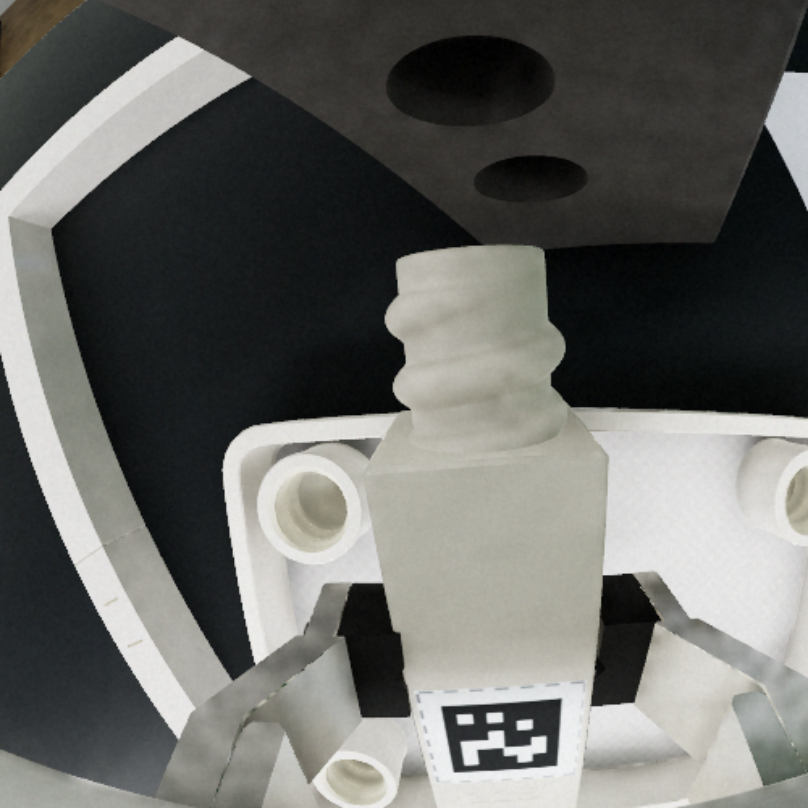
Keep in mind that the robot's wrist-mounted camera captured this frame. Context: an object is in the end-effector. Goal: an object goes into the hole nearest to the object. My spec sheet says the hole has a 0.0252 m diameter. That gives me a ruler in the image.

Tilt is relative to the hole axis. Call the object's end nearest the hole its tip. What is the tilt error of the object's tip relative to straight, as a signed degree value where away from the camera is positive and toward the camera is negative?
-13°
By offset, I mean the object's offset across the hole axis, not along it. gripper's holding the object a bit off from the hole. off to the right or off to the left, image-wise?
to the left
